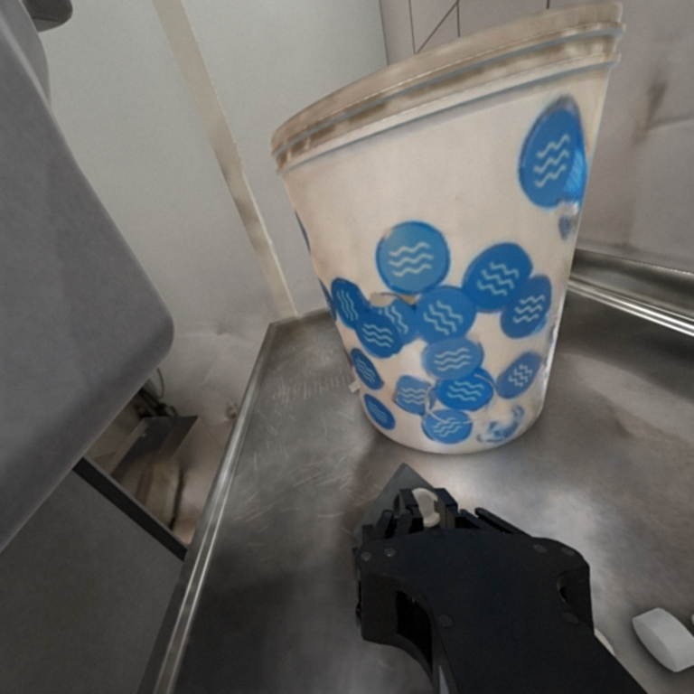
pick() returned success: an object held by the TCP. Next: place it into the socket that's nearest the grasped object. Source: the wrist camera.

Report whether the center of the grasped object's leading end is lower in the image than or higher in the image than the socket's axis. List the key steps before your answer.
Leading end at (421, 504), socket at (407, 506)
Gap along the axis ≈ 14.2 mm
Pushed straight in, it lands at (415, 499)
Its miss has a component of 6.9 px toward the top of the picture
Scale that way ≈ 1.64 px/mm
Offset = 6.9 / 1.64 = 4.2 mm
So: higher
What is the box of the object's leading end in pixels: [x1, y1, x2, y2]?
[406, 488, 435, 521]
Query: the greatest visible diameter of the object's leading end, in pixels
33
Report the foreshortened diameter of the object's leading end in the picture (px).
29
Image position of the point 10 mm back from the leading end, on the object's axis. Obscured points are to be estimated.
(425, 507)
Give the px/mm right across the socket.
1.5
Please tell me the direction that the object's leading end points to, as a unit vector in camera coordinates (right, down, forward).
[0.01, 0.35, 0.94]
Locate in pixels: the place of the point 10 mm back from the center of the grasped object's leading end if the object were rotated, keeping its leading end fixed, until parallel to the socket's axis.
(425, 507)
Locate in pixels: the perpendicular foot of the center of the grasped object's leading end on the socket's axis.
(411, 511)
